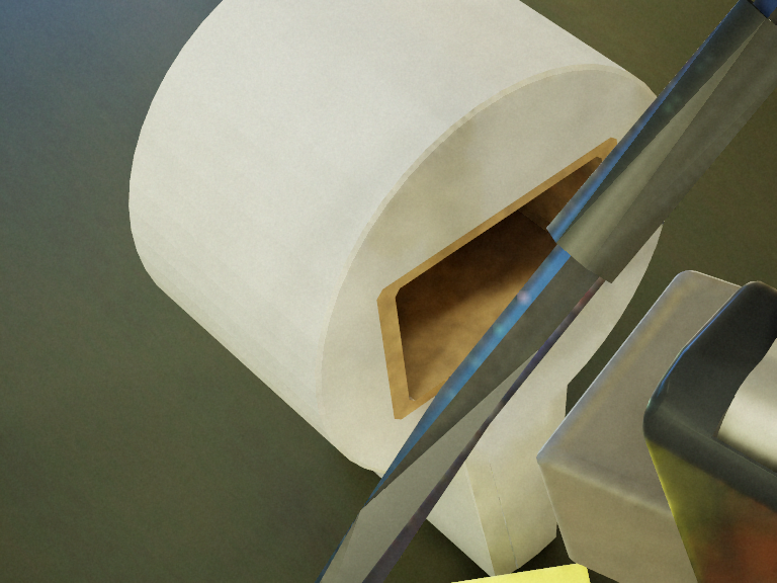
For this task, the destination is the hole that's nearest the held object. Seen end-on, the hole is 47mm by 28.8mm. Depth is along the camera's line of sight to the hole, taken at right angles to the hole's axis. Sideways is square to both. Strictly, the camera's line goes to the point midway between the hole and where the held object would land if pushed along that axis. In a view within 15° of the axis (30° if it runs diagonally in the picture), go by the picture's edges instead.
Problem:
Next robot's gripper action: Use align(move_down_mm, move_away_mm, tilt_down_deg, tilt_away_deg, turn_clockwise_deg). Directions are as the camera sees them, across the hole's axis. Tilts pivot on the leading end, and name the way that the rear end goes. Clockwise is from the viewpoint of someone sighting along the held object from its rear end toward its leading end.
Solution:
align(-5.4, -3.5, 15, 0, 6)
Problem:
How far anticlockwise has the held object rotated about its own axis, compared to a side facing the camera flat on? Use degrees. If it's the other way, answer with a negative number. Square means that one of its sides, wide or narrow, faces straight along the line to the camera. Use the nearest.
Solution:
-32
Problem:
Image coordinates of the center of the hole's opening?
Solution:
[505, 279]
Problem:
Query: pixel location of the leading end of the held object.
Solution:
[622, 411]
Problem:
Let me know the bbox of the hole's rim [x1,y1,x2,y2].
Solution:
[394, 152, 605, 404]
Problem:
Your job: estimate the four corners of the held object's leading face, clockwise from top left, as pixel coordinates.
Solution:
[681, 262], [706, 370], [564, 559], [529, 456]
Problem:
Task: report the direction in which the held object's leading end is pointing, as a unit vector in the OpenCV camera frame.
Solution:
[-0.77, -0.29, 0.57]
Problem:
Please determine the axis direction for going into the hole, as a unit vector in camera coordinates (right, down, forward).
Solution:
[-0.63, -0.52, 0.58]
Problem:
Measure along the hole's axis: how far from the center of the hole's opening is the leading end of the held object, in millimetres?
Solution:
32.3 mm
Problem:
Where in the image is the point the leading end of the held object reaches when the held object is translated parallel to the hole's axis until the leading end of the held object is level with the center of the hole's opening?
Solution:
[494, 310]
